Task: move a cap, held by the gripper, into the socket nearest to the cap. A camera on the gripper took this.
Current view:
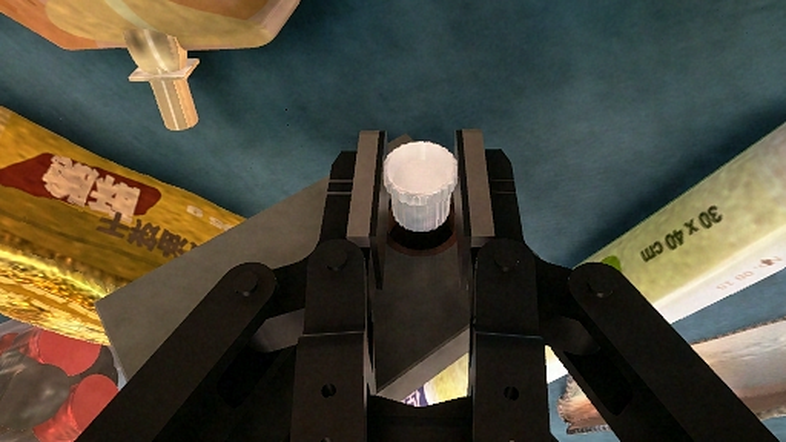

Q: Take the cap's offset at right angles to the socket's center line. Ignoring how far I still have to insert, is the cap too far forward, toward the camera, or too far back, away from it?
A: It's too far forward.

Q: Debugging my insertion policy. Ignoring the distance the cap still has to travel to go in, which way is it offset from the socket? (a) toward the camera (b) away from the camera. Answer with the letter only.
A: a

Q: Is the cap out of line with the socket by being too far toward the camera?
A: Yes
